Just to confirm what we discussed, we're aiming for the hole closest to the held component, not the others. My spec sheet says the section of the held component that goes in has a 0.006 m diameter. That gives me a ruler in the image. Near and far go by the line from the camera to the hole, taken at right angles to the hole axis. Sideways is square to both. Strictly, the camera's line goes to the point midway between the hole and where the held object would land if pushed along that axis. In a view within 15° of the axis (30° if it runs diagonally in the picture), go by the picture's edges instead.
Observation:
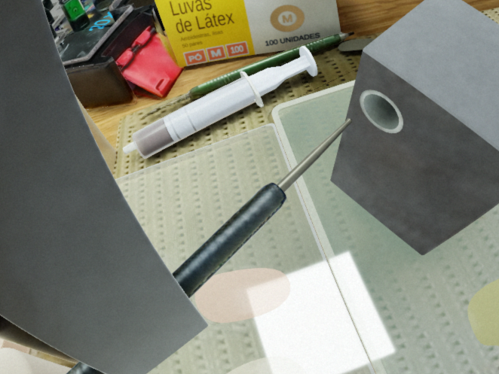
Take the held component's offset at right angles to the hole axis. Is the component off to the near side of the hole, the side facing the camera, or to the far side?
far
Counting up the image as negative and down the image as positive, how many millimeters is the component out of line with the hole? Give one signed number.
-3.7 mm
